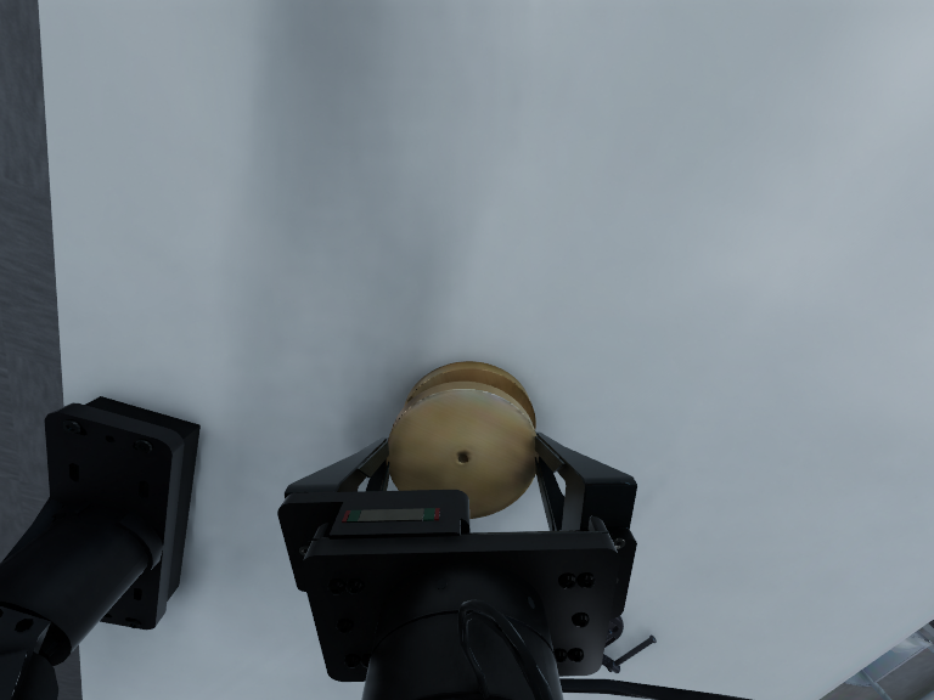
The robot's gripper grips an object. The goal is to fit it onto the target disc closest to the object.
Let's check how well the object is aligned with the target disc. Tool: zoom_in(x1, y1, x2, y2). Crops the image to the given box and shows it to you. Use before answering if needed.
zoom_in(360, 320, 600, 560)
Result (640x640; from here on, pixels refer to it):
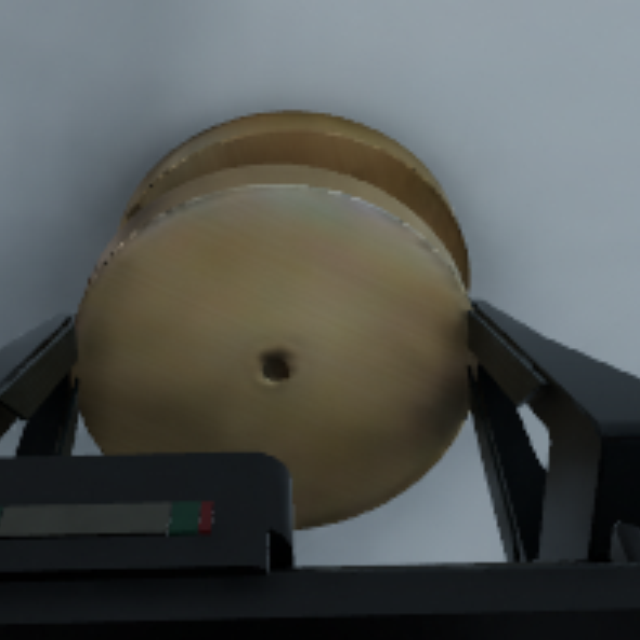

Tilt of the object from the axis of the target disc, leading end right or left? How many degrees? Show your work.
Leading end at (275, 341)
10 mm back along its center line: (275, 368)
If it were straight, that would be at (275, 370)
The difference has a component of 0.1 px left
At about 4.5 px/mm, that's 0.1 / 4.5 = 0.0 mm
Its rear end leans asin(0.0 / 10) = 0° that way
Answer: 0°

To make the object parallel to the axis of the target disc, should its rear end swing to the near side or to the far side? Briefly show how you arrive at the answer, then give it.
If it were straight, the object would be seen about 39° from end-on
It's seen about 34° from end-on
Its rear end leans 39 - 34 = 5° to the near side, so its leading end points to the far side
Answer: Far side
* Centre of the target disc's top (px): (290, 292)
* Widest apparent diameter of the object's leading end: 390 px
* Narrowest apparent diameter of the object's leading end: 333 px
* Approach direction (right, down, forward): [-0.02, -0.38, 0.92]
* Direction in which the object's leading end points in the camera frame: [-0.02, -0.32, 0.95]
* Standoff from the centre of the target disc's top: 18.2 mm
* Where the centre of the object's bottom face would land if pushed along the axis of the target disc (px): (274, 295)
